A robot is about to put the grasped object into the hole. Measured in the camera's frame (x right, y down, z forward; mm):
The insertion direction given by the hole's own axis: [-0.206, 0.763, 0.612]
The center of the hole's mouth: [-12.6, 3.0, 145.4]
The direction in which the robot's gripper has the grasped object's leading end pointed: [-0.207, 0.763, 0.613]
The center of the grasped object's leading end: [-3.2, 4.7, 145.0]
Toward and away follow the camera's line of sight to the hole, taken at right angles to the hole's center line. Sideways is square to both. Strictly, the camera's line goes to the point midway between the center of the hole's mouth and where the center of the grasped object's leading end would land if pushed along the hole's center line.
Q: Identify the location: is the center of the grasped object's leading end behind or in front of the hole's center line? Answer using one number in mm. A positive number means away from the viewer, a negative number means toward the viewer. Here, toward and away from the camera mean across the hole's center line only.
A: 0
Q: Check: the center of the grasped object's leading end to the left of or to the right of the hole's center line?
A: right
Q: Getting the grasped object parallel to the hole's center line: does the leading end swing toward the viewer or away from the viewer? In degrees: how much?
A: 0°
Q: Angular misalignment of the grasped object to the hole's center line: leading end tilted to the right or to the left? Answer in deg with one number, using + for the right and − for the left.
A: 0
